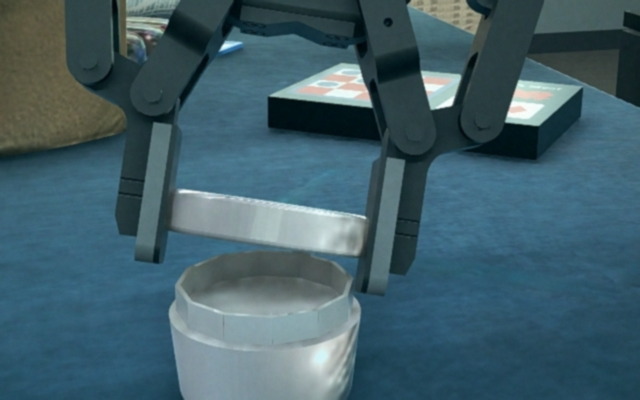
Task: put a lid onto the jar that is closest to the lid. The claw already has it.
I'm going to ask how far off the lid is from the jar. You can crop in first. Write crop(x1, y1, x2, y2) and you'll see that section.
crop(110, 40, 420, 350)
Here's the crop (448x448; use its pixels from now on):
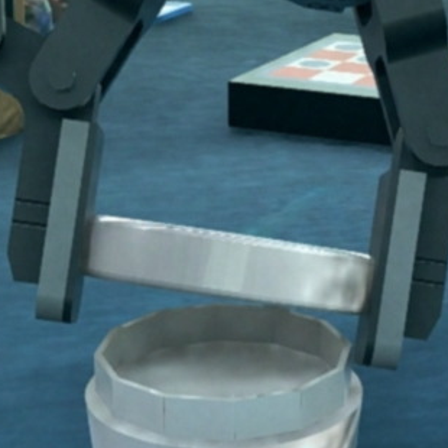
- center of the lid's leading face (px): (222, 294)
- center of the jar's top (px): (224, 348)
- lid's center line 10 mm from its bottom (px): (230, 243)
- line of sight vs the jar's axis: 68°
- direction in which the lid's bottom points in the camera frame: [-0.14, 0.99, -0.02]
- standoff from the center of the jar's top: 11.3 mm
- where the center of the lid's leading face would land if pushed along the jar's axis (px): (223, 349)
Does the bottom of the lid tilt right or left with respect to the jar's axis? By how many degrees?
left, 9°
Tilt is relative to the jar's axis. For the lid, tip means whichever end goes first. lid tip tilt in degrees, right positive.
-9
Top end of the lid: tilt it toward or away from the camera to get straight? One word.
toward
